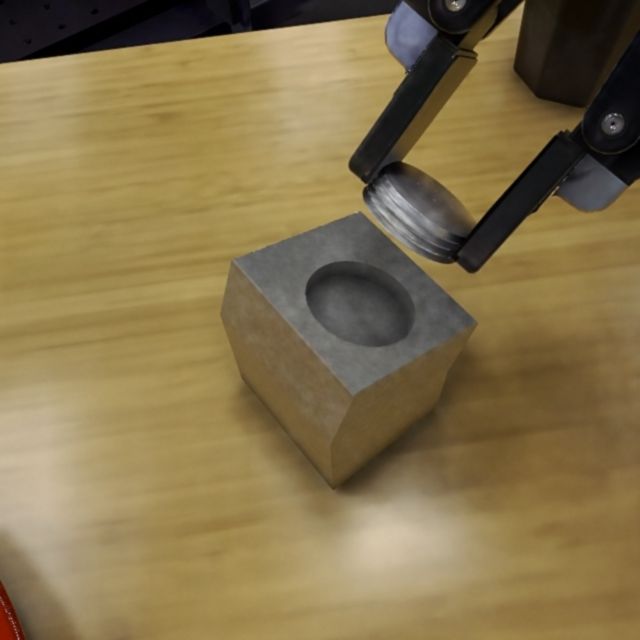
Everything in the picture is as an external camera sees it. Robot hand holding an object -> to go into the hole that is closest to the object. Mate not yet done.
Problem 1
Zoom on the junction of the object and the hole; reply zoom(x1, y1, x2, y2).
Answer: zoom(300, 130, 540, 370)
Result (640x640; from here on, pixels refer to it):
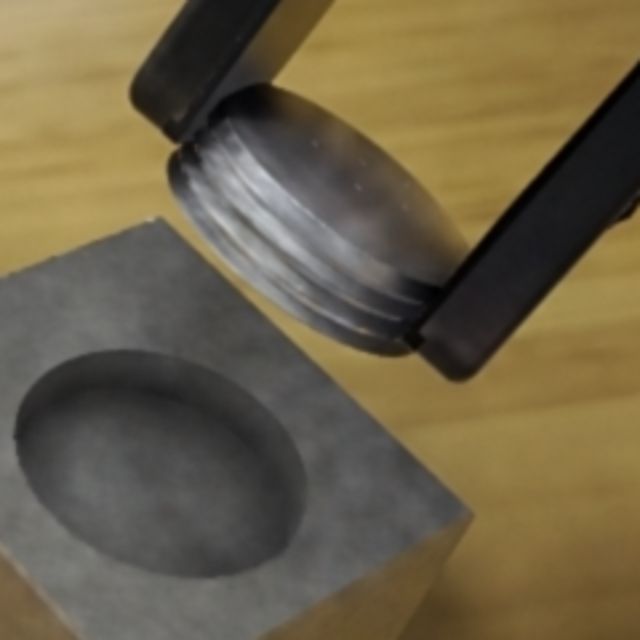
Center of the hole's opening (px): [163, 458]
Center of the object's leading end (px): [296, 248]
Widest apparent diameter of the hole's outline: 305 px
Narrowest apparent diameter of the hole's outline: 211 px
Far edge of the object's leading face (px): [309, 193]
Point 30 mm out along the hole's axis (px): [253, 249]
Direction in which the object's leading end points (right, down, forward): [-0.52, 0.68, 0.52]
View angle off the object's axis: 70°
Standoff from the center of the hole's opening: 29.0 mm
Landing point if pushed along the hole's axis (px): [205, 447]
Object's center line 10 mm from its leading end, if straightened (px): [333, 168]
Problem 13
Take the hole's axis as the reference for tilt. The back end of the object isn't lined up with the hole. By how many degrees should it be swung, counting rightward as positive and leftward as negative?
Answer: -13°
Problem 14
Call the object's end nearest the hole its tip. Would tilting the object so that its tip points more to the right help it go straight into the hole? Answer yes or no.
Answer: yes
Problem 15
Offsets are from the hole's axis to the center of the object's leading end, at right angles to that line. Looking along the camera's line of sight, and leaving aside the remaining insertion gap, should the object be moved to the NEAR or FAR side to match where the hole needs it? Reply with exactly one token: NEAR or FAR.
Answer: NEAR
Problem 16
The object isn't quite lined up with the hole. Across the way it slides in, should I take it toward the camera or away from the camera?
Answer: toward
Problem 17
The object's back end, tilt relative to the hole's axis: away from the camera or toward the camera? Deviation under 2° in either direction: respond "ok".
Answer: Away
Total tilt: 20°
